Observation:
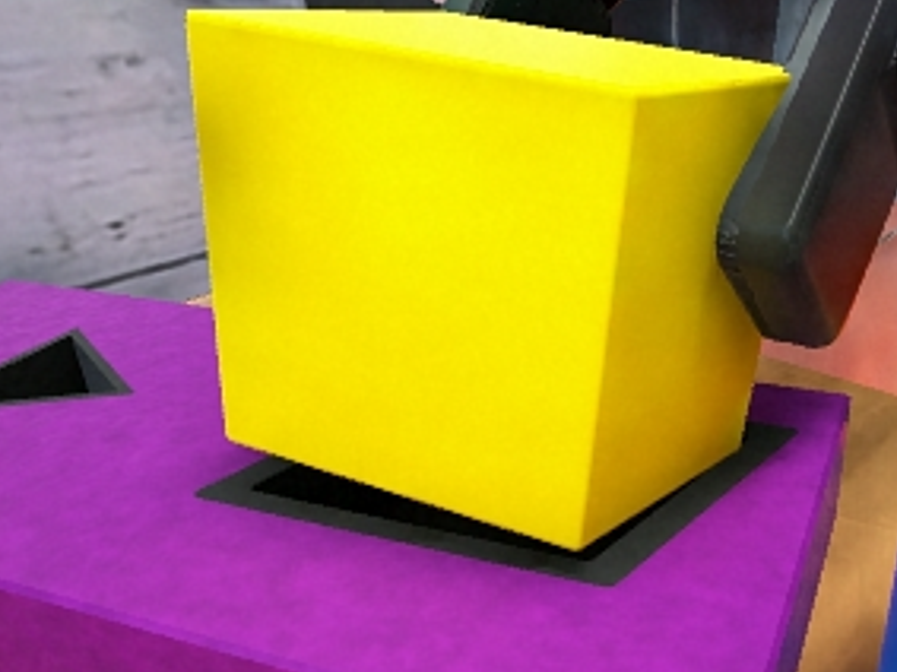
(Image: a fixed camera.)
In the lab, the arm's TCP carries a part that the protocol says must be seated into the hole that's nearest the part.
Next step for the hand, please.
Swing the part's top 8 degrees left, pivoting on its leading end. Move the part 0.1 cm right and 0.4 cm away from the camera. Then guide it straight in.
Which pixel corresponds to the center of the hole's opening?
x=508, y=460
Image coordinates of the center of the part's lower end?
x=495, y=445
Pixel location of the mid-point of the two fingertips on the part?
x=580, y=270
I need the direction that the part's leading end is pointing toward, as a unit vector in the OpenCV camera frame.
[-0.11, 0.87, 0.48]
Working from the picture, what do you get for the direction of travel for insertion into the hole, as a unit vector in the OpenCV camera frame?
[0.03, 0.87, 0.49]
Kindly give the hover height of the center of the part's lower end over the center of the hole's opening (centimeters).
0.4 cm
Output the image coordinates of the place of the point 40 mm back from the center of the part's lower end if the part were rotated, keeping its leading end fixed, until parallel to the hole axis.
x=460, y=45
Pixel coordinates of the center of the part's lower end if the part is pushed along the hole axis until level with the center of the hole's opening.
x=498, y=478
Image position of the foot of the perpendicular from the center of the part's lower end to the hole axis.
x=505, y=428
